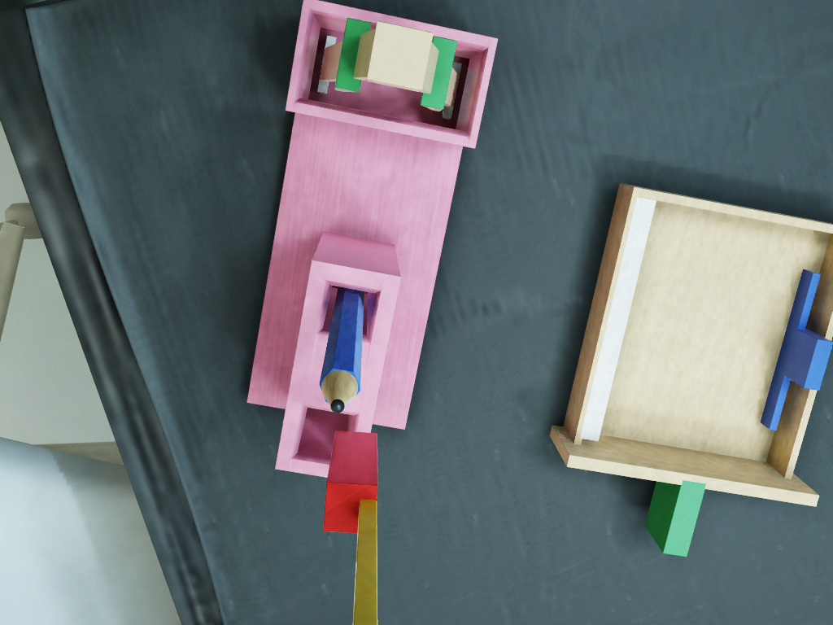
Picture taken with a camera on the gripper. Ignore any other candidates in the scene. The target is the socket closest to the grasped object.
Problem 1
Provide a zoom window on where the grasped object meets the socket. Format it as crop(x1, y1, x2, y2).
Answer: crop(220, 320, 450, 550)
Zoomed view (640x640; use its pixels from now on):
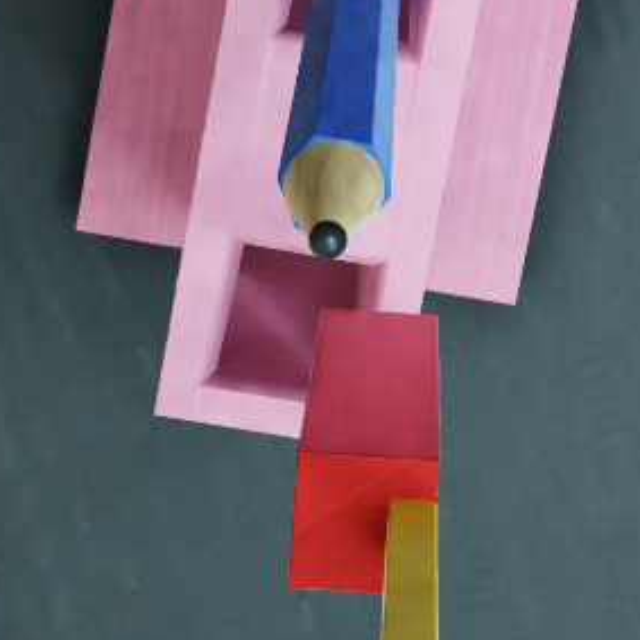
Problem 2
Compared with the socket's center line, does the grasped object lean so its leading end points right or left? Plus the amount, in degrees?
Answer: 1° right
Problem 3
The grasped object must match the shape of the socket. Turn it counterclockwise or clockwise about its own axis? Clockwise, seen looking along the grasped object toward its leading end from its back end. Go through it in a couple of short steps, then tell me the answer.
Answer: Across its leading end, its midline runs from [317, 363] to [434, 371]
Matched to the socket, that would run from [318, 357] to [433, 377]
So it's rolled about 6° counterclockwise
Answer: Clockwise
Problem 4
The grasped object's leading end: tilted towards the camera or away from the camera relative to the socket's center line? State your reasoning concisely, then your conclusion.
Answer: If it were straight, the grasped object would be seen about 21° from end-on
It's seen about 16° from end-on
Its back end leans 21 - 16 = 5° towards the camera, so its leading end points away from the camera
Answer: Away
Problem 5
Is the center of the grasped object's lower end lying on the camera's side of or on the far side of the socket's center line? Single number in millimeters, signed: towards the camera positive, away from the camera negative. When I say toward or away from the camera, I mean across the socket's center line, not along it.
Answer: +4.9
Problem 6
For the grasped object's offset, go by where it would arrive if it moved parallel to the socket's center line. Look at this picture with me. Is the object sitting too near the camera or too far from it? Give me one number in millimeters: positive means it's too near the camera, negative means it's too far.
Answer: +4.9 mm
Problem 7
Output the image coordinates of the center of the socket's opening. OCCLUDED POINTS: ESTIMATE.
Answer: [294, 322]
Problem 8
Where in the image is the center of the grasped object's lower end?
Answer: [376, 367]
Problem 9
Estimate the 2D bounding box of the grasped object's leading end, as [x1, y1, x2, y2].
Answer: [313, 306, 438, 427]
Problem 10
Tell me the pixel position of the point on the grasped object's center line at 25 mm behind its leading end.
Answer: [371, 425]
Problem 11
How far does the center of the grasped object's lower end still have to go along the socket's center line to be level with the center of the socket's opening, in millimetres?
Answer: 26.9 mm
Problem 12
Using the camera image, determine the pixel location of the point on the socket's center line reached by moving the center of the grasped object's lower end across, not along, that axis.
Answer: [283, 395]
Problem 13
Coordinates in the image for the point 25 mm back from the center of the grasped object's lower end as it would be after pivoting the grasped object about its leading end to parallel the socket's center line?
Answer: [372, 444]
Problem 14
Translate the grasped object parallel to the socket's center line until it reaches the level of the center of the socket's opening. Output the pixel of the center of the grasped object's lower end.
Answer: [379, 296]
